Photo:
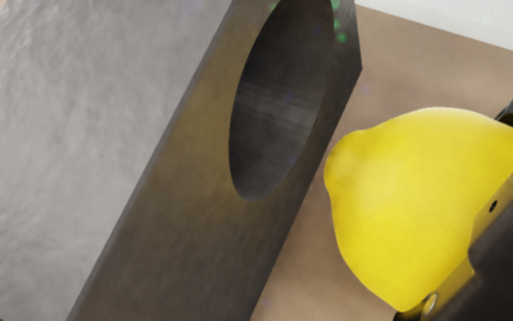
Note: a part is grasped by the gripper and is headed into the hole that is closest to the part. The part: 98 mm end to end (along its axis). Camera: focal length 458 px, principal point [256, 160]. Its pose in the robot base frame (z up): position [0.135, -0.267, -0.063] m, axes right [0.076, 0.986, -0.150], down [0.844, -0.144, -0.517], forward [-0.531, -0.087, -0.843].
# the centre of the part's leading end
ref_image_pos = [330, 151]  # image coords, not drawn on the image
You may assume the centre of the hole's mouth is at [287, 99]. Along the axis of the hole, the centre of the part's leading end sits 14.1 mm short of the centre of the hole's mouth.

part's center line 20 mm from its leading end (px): [387, 184]
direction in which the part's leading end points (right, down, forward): [-0.84, -0.51, 0.20]
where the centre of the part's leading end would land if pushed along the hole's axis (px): [290, 137]
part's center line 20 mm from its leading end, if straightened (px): [392, 174]
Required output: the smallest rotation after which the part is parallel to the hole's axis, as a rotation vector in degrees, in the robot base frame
[11, -7, 4]
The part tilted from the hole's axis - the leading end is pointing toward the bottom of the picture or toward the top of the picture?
up
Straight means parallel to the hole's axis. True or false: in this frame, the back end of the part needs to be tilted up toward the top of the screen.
True
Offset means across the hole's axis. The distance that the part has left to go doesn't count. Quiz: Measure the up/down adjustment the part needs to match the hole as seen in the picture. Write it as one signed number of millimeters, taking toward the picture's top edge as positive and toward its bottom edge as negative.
+11 mm
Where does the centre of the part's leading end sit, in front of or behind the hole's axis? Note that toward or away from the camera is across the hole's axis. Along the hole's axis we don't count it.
behind
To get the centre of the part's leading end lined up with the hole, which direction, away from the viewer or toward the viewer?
toward
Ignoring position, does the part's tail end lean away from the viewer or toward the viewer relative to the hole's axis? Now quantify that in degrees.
9° away
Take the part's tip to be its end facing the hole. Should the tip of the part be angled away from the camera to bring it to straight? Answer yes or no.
yes
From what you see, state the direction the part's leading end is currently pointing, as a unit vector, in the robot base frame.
[-0.60, -0.77, 0.22]
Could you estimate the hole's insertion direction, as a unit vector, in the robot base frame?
[-0.55, -0.83, 0.00]
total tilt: 14°
